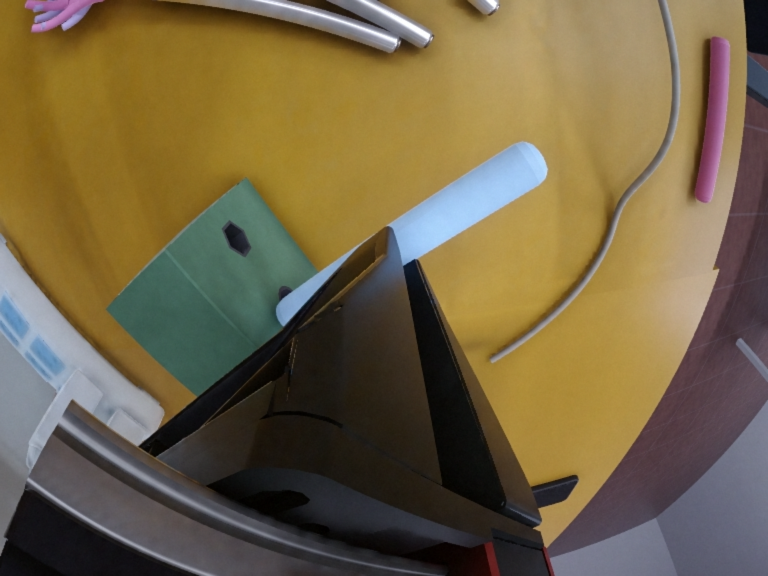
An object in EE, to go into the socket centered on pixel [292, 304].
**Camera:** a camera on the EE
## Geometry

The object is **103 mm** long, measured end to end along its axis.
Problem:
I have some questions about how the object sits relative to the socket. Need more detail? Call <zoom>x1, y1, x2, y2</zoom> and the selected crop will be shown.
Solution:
<zoom>230, 280, 330, 380</zoom>
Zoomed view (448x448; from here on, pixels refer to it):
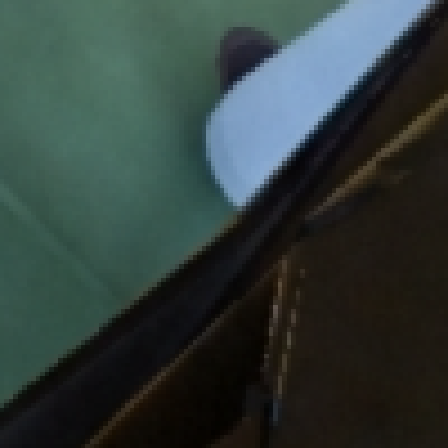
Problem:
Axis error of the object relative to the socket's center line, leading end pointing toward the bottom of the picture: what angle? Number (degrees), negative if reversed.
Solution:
4
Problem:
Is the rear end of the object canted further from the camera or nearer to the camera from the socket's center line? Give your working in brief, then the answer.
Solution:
Leading end at (255, 167)
10 mm back along its center line: (333, 115)
If it were straight, that would be at (347, 118)
The difference has a component of 8.9 px nearer to the camera
At about 5.56 px/mm, that's 8.9 / 5.56 = 1.6 mm
Its rear end leans asin(1.6 / 10) = 9° that way, so its leading end points further from the camera
Answer: nearer
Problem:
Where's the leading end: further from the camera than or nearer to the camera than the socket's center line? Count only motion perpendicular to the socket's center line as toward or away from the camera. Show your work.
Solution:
Leading end at (255, 167), socket at (278, 109)
Gap along the axis ≈ 2.4 mm
Pushed straight in, it lands at (235, 178)
Its miss has a component of 70.5 px nearer to the camera
Scale that way ≈ 5.61 px/mm
Offset = 70.5 / 5.61 = 12.6 mm
Answer: nearer
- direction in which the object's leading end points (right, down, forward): [-0.78, 0.47, 0.41]
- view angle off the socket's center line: 61 degrees
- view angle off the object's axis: 50 degrees
